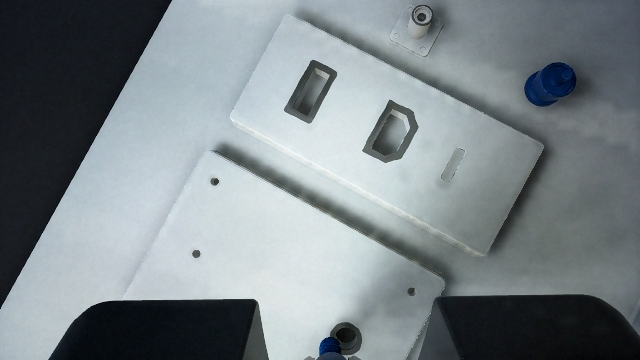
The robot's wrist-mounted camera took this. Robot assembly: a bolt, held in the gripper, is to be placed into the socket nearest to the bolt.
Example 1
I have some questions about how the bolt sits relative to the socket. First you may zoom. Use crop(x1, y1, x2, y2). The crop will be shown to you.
crop(290, 260, 390, 360)
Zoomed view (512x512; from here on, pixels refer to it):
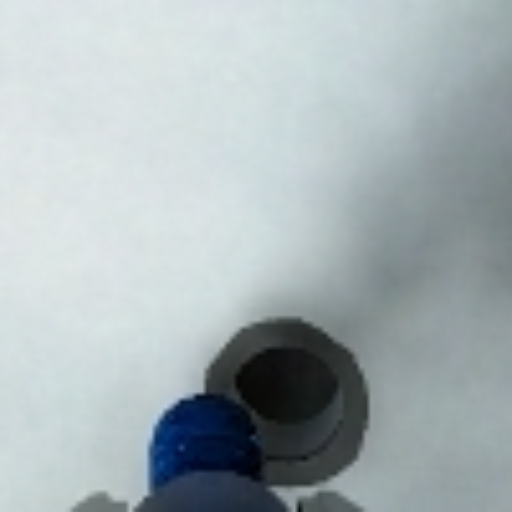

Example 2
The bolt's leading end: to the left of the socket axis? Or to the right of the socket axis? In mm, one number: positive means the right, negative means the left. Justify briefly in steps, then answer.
Leading end at [205, 445], socket at [285, 404]
Gap along the axis ≈ 4.2 mm
Pushed straight in, it lands at [208, 428]
Its miss has a component of 75.0 px to the left
Scale that way ≈ 13.05 px/mm
Offset = 75.0 / 13.05 = 5.7 mm
Answer: -5.7

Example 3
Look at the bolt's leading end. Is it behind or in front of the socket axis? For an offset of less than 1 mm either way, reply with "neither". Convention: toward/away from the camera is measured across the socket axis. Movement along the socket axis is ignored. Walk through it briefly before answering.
Leading end at [205, 445], socket at [285, 404]
Gap along the axis ≈ 4.2 mm
Pushed straight in, it lands at [208, 428]
Its miss has a component of 32.3 px away from the viewer
Scale that way ≈ 13.21 px/mm
Offset = 32.3 / 13.21 = 2.4 mm
Answer: behind

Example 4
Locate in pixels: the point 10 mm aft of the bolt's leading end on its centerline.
[208, 500]

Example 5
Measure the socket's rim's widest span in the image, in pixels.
117

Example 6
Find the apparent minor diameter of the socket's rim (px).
114

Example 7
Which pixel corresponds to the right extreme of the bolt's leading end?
[261, 450]

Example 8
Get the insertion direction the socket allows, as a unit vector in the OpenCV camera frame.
[0.07, 0.05, 1.00]

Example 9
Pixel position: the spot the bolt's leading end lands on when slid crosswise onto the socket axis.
[285, 421]
